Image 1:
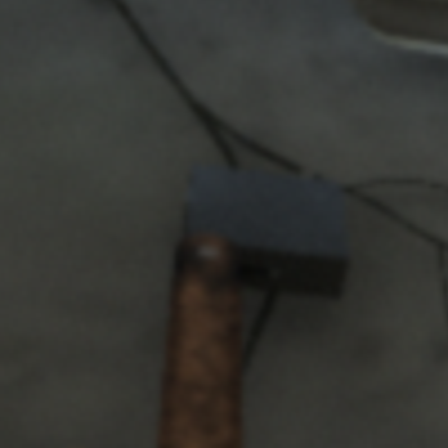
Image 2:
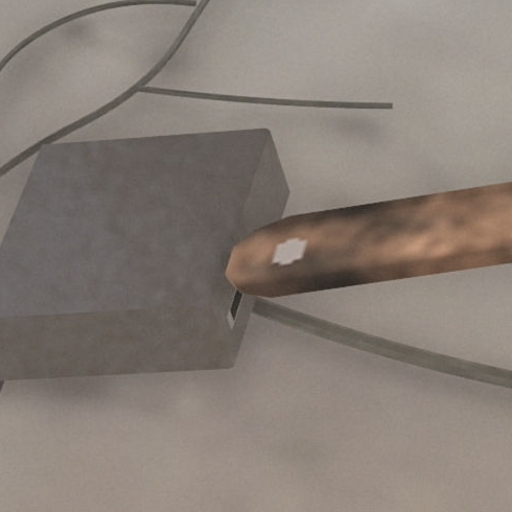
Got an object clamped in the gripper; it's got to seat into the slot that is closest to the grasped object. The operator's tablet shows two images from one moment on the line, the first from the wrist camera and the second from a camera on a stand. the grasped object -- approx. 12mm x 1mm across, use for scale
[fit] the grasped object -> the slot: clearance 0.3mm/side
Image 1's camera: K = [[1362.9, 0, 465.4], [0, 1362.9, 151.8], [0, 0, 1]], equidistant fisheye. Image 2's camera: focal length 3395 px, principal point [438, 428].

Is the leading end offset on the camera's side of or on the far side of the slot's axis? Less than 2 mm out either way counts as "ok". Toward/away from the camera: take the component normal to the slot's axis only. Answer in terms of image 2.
Camera's side
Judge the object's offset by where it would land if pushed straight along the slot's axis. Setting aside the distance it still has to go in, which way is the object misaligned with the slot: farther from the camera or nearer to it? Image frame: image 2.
Nearer
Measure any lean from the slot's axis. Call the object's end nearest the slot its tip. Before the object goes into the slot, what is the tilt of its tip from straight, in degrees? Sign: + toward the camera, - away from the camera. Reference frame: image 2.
-5°
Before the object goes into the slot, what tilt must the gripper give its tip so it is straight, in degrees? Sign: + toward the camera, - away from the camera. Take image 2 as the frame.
+5°
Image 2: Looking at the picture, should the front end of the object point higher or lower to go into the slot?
higher
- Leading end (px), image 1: [209, 236]
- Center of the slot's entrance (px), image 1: [238, 269]
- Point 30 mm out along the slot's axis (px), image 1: [237, 367]
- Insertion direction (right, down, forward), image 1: [-0.13, -0.48, 0.87]
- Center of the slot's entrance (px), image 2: [244, 278]
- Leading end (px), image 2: [230, 263]
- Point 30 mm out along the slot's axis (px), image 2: [501, 262]
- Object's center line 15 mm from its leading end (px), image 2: [356, 244]
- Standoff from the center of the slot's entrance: 0.002 m
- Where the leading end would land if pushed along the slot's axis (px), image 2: [213, 264]
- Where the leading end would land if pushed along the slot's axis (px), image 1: [209, 231]
